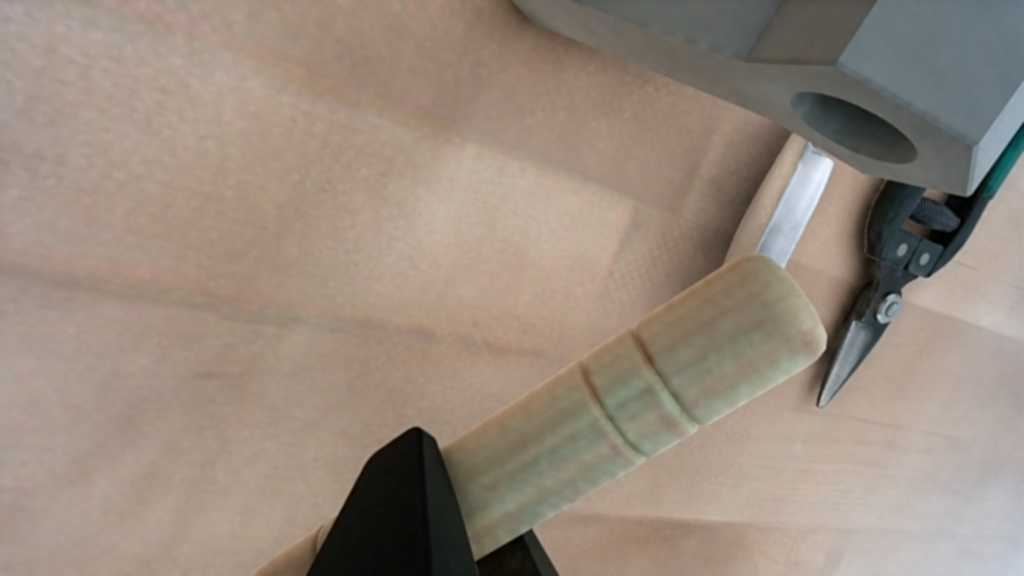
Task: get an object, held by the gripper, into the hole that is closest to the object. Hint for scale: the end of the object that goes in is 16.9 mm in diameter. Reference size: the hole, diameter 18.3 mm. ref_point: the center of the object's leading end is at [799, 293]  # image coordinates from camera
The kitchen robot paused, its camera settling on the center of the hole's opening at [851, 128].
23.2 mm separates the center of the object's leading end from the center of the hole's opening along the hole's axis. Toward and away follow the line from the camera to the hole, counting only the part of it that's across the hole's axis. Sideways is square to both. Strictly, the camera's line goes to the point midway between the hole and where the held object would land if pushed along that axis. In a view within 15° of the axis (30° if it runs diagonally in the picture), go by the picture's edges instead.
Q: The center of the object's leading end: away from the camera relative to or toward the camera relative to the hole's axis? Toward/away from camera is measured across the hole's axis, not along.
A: Toward

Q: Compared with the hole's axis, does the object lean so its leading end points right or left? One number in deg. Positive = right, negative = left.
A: 23.7

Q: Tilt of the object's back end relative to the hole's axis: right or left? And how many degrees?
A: Left, 23.7°

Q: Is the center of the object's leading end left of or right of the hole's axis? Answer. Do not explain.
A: Right

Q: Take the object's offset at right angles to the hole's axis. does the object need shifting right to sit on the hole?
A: no

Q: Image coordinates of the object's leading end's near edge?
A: [805, 289]

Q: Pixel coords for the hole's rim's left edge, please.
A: [790, 99]

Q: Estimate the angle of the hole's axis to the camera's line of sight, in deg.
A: 72.5°

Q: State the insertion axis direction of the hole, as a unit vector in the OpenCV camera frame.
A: [0.52, -0.84, -0.13]

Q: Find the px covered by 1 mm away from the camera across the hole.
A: 2.4

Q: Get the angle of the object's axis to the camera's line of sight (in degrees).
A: 84.1°

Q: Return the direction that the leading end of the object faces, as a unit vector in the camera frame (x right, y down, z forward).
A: [0.80, -0.56, -0.23]

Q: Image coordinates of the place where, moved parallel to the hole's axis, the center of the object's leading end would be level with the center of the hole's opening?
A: [905, 140]

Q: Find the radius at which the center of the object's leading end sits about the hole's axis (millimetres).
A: 8.2 mm
